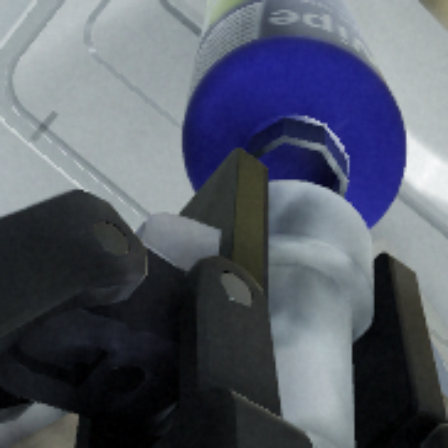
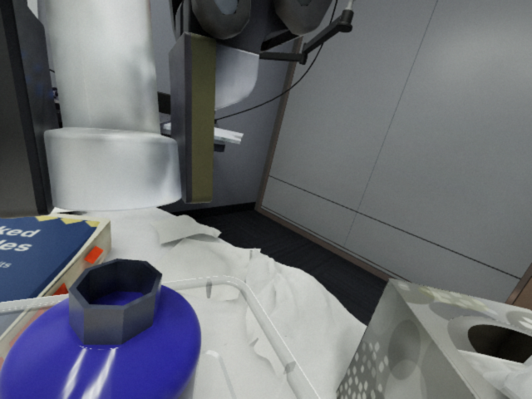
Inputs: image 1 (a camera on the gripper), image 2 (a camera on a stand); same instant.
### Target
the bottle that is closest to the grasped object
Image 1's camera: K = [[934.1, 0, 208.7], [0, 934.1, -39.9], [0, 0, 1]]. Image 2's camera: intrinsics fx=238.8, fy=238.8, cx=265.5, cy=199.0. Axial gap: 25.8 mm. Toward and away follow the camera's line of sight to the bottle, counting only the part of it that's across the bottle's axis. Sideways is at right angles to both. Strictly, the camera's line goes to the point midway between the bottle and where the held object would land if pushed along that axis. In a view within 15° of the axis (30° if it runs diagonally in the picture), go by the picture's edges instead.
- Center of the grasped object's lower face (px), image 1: [292, 245]
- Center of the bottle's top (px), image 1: [292, 188]
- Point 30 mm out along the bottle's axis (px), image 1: [288, 257]
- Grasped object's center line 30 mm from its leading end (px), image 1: [281, 375]
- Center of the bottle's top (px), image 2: [120, 280]
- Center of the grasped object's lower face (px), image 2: [123, 198]
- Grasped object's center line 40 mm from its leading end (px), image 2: [111, 19]
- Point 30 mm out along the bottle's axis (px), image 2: [126, 182]
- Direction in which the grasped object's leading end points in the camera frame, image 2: [-0.05, 0.98, 0.21]
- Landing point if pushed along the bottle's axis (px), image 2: [118, 281]
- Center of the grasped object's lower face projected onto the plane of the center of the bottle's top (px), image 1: [295, 188]
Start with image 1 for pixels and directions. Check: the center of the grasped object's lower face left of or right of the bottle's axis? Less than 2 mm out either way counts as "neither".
neither
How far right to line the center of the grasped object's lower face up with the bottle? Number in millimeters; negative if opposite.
-0.5
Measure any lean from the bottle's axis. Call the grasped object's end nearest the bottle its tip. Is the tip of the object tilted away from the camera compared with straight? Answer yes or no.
no
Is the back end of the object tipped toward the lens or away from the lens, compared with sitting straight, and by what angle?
Away from the lens, 12.0°
